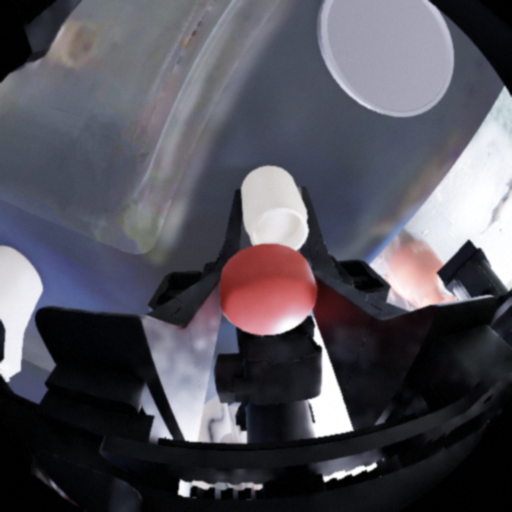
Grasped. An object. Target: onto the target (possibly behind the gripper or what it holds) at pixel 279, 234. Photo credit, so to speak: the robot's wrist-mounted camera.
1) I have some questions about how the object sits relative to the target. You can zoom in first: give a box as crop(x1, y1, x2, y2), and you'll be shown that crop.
crop(180, 160, 380, 360)
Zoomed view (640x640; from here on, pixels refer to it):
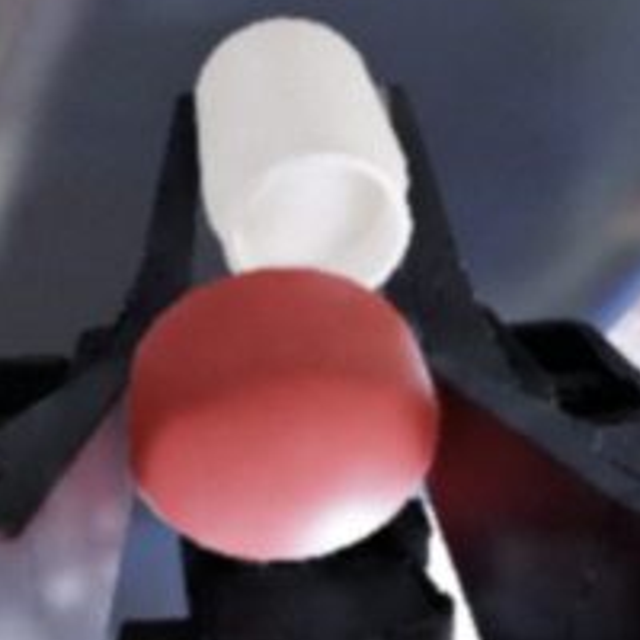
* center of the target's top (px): (318, 236)
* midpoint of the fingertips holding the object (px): (261, 393)
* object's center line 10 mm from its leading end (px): (282, 441)
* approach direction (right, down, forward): [-0.06, -0.65, 0.76]
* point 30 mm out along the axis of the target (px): (345, 353)
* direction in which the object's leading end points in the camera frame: [-0.06, -0.57, 0.82]
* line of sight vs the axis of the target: 36.3°
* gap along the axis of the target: 36.6 mm
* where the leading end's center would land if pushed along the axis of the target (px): (256, 241)
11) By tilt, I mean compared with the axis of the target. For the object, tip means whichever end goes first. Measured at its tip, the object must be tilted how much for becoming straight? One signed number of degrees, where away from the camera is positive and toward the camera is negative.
-5.5°
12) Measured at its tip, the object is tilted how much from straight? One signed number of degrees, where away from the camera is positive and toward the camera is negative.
+5.5°
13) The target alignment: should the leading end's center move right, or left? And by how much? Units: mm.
11.0 mm right
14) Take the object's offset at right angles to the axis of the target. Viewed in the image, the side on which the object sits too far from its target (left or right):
Left
